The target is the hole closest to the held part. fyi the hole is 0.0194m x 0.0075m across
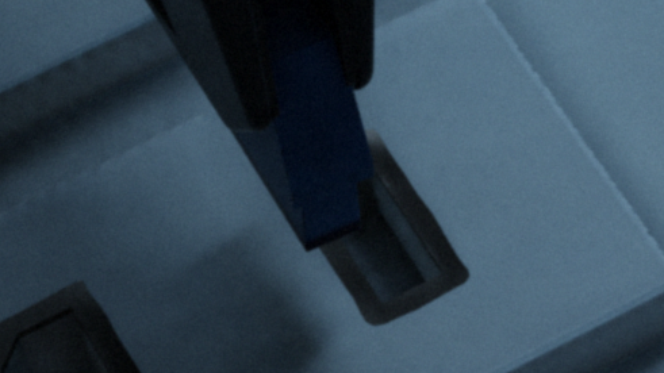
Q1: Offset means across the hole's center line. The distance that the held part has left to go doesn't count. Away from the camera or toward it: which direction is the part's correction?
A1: Away from the camera.
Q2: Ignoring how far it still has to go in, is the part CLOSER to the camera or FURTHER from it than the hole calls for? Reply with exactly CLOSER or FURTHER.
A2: CLOSER
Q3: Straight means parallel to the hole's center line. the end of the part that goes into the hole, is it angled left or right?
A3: left
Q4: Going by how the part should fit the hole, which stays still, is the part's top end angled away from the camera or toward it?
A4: The top end is angled 2 degrees toward the camera.
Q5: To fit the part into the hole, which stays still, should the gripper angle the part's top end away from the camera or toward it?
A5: Angle the top end 2 degrees away from the camera.
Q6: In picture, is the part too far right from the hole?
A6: No
